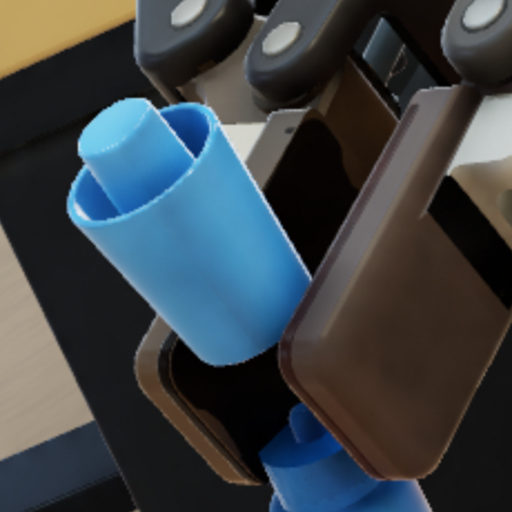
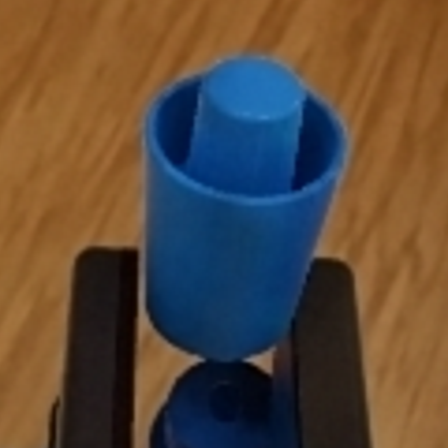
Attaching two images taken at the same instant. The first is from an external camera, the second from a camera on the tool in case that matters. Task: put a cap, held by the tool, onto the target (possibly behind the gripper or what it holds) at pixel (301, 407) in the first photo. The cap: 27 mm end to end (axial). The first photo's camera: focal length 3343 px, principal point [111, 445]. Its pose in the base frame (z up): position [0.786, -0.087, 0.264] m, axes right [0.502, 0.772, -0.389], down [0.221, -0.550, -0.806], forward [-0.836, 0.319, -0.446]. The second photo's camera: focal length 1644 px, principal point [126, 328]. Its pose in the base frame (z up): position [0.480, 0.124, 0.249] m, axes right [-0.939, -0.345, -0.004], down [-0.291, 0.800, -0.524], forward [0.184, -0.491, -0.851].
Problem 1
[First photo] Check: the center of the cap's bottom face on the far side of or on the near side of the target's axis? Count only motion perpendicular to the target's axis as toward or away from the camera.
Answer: near side
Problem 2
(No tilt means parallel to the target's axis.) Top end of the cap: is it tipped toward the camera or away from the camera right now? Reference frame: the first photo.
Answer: toward
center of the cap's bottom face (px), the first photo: [255, 317]
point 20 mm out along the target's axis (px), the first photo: [230, 249]
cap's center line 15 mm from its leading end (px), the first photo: [178, 213]
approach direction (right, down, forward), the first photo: [0.39, 0.81, 0.45]
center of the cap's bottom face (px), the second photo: [218, 307]
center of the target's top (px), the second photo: [227, 391]
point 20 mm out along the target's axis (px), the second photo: [237, 285]
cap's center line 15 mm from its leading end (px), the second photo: [236, 192]
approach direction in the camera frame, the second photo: [0.00, 0.52, 0.85]
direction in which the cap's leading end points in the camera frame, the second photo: [-0.07, 0.67, 0.73]
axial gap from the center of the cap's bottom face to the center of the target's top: 13.0 mm
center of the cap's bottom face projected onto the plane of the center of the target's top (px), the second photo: [212, 374]
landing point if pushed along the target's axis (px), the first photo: [301, 418]
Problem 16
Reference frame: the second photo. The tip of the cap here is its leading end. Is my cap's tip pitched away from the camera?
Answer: No.
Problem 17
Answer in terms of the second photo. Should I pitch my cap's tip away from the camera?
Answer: Yes.
